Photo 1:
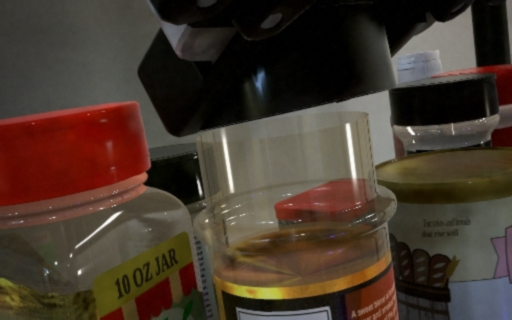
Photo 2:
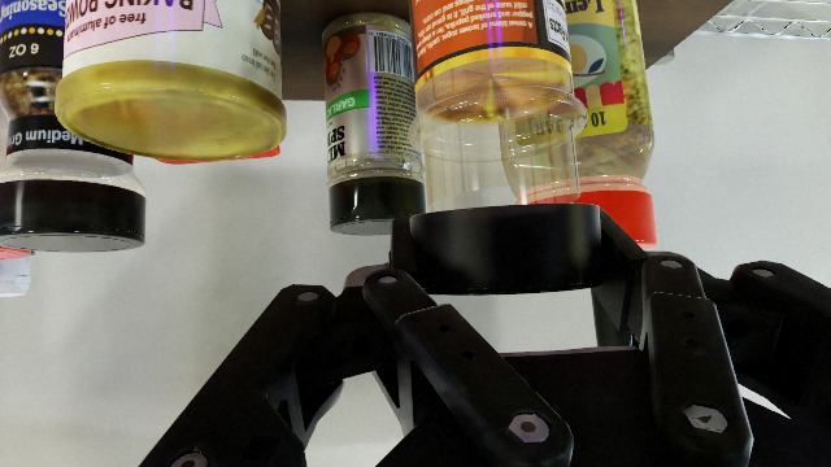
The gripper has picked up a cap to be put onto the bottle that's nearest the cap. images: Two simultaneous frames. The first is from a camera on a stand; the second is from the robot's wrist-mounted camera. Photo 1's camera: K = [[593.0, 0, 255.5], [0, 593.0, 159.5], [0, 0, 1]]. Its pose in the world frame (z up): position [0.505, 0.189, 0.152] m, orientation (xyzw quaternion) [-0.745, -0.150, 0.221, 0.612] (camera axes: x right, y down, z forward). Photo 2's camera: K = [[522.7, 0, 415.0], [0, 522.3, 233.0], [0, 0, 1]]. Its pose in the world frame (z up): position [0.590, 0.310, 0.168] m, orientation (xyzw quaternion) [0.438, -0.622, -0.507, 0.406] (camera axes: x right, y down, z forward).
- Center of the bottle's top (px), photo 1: (291, 199)
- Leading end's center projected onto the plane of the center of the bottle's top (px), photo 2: (494, 136)
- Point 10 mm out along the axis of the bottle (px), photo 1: (286, 163)
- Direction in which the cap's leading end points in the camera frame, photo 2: [-0.05, -1.00, 0.04]
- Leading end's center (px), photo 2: (501, 213)
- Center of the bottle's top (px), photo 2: (496, 140)
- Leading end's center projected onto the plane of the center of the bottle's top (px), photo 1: (303, 199)
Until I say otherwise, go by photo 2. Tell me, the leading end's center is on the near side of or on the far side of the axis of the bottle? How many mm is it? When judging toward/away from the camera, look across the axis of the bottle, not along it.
Near side, 3.4 mm
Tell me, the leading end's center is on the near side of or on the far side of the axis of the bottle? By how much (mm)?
Near side, 3.4 mm
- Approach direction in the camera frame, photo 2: [-0.06, -0.99, 0.16]
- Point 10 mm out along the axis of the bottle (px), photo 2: (499, 171)
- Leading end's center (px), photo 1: (291, 111)
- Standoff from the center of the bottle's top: 24.0 mm
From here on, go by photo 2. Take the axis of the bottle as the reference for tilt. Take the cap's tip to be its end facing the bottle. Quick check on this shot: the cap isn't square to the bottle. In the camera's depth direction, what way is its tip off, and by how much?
Toward the camera, 7°
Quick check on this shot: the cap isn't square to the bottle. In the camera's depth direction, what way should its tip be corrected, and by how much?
Away from the camera, 7°
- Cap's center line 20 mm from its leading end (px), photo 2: (505, 279)
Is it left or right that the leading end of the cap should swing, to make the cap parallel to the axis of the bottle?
Left
